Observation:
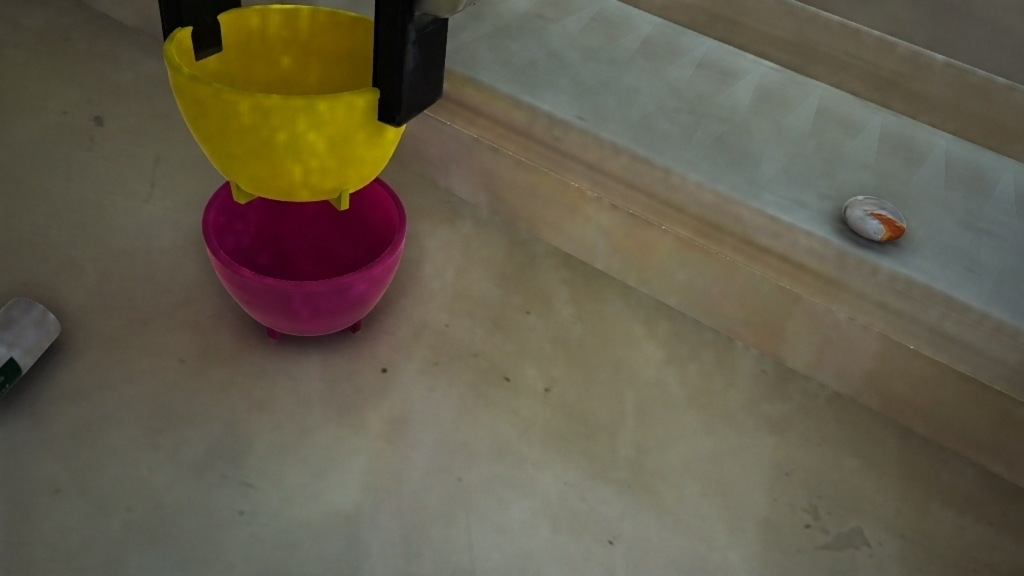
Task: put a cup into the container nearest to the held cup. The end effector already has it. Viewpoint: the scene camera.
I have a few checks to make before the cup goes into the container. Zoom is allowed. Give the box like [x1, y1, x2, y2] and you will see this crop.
[130, 0, 600, 470]
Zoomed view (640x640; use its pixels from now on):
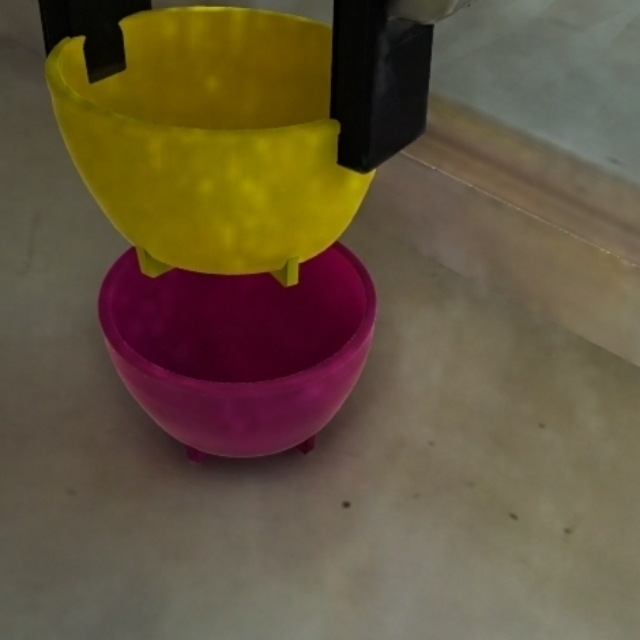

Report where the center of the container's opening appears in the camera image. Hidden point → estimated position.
(241, 293)

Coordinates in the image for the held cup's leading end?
(235, 233)

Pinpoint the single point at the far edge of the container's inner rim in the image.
(236, 218)

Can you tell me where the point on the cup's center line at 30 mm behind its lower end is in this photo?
(227, 86)

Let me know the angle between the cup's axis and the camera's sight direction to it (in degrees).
60°

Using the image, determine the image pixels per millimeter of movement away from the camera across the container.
3.0

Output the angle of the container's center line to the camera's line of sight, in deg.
49°

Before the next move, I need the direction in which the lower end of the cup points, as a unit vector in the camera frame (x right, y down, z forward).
[-0.12, 0.78, 0.61]

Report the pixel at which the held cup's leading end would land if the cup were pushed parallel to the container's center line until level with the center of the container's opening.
(241, 320)

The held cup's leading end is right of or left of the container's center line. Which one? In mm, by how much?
left, 0.3 mm

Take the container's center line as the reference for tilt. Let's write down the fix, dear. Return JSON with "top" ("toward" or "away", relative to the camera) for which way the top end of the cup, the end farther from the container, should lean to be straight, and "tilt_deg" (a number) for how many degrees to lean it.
{"top": "toward", "tilt_deg": 7}

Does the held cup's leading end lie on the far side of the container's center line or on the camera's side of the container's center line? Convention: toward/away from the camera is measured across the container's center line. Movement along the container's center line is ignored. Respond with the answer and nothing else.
camera's side

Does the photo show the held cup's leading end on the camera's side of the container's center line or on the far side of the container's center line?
camera's side
